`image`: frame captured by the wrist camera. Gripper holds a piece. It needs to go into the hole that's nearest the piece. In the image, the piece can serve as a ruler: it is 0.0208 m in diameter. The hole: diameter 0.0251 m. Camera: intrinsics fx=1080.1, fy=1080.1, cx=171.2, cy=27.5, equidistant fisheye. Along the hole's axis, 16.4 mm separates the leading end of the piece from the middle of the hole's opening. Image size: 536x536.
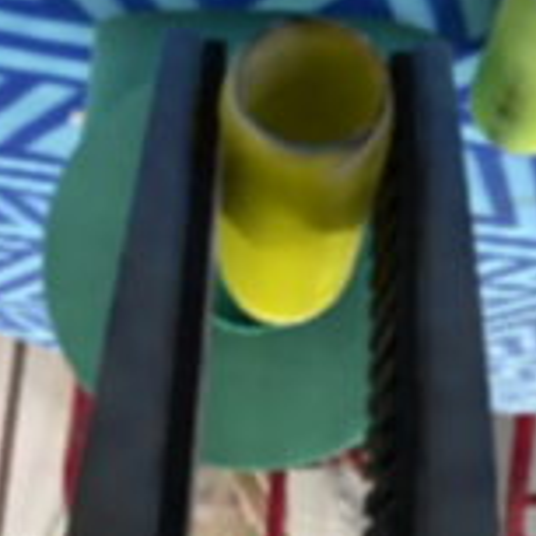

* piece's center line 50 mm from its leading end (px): [306, 113]
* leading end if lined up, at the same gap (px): [248, 259]
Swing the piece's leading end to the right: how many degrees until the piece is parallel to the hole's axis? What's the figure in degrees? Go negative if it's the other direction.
3
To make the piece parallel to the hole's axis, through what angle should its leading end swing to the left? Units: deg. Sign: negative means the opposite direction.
-3
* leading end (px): [283, 269]
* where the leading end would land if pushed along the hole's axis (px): [283, 269]
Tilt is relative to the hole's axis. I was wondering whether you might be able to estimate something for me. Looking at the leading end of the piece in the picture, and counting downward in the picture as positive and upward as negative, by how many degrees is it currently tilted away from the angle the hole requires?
+21°
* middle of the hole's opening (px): [251, 260]
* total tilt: 22°
